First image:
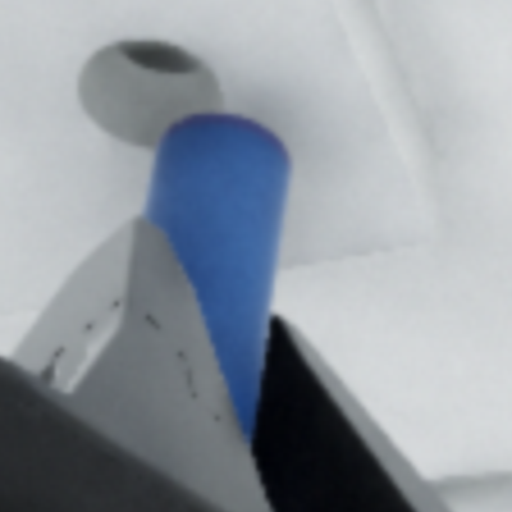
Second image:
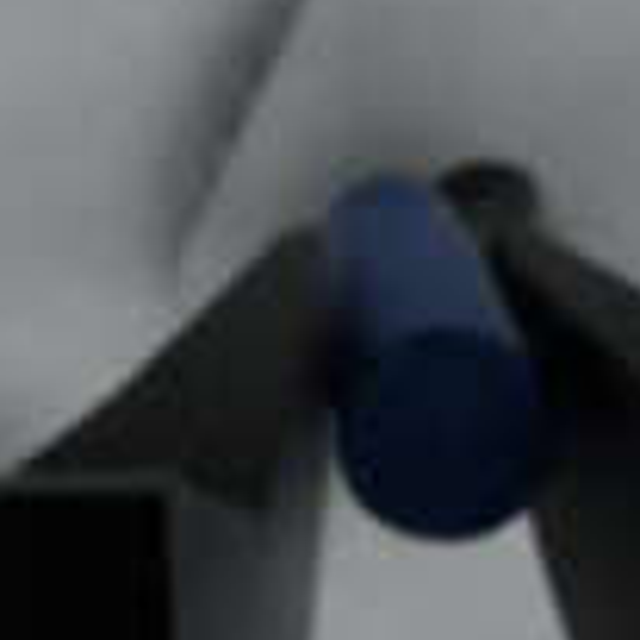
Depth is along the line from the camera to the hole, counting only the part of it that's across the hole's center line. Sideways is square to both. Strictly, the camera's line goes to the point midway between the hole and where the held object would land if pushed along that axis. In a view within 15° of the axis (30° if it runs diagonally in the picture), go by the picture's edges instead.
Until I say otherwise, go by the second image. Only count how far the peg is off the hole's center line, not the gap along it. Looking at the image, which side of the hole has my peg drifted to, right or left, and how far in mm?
Left, 10.6 mm
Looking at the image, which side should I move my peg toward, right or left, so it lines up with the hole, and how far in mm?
Right, 10.6 mm
